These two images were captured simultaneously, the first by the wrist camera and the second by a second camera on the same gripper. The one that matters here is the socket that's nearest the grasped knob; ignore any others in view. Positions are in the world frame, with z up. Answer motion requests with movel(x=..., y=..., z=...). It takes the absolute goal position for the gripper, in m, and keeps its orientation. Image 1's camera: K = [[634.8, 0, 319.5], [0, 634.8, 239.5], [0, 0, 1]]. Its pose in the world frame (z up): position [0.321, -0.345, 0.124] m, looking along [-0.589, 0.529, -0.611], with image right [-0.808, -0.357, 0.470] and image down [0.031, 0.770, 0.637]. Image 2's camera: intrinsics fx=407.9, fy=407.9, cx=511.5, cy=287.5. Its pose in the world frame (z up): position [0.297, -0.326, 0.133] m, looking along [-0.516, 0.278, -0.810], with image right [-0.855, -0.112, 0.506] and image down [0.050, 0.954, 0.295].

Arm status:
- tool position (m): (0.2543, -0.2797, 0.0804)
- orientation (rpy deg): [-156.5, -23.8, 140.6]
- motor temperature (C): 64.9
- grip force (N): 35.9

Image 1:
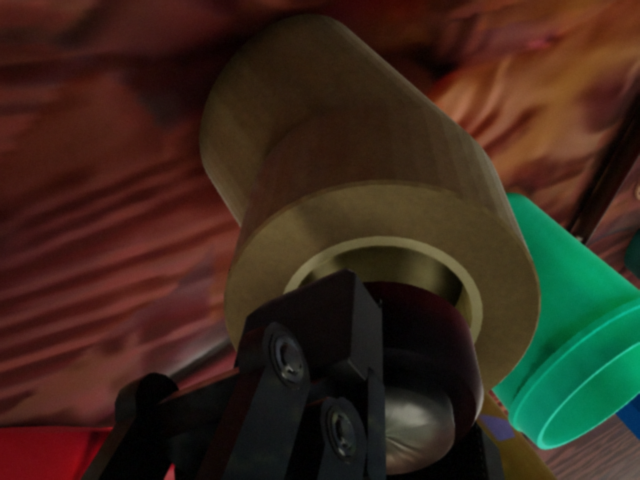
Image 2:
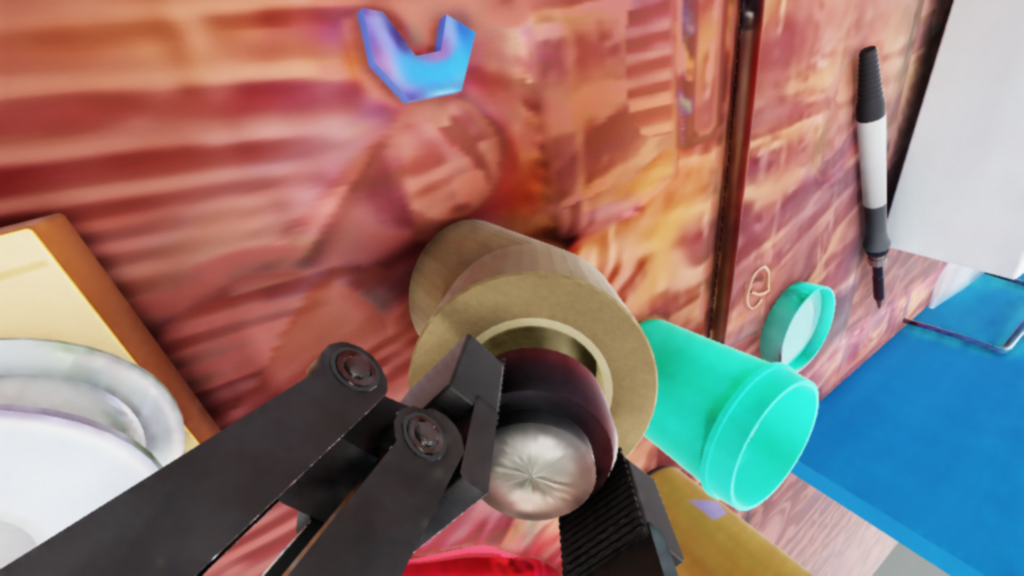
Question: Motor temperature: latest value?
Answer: 64.9 C
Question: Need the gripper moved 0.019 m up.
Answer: movel(x=0.2543, y=-0.2797, z=0.0994)
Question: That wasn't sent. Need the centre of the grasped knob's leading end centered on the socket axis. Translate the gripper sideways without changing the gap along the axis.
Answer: movel(x=0.2546, y=-0.2797, z=0.0802)
